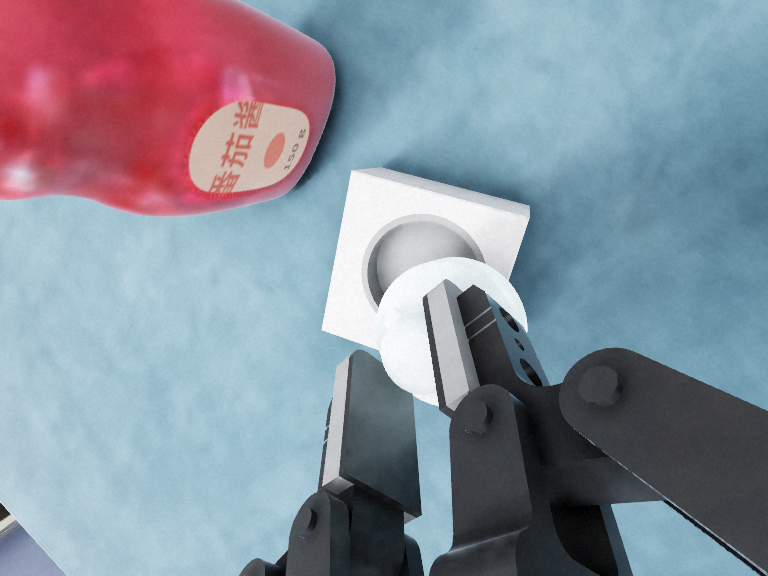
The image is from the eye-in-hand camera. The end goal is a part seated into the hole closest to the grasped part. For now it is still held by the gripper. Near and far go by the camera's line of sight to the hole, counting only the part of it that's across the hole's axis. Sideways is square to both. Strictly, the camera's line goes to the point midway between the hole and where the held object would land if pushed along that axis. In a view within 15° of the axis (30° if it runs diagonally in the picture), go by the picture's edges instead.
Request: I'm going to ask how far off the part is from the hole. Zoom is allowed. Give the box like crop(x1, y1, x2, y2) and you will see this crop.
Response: crop(300, 140, 660, 500)
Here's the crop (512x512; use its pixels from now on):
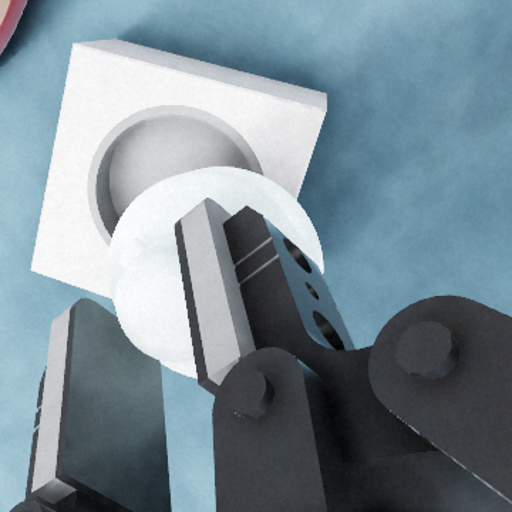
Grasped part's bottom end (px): (222, 263)
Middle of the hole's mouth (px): (173, 196)
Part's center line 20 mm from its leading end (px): (193, 286)
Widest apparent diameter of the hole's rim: 164 px
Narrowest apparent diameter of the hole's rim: 154 px
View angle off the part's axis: 20°
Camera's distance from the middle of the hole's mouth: 17.0 cm
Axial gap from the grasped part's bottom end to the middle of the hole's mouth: 31.0 mm
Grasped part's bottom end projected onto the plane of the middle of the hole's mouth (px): (240, 221)
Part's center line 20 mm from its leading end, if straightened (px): (207, 301)
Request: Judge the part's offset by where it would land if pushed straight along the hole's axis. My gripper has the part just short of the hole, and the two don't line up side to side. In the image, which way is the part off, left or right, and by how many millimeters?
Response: Right, 18.3 mm
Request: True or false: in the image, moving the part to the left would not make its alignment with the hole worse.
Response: True
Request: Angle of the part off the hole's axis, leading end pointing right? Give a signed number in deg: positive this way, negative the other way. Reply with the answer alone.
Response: 10
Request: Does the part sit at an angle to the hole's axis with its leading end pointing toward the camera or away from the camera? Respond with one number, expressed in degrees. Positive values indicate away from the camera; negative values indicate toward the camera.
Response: 3
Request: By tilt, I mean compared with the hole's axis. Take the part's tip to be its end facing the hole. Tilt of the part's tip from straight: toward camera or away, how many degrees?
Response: Away, 3°
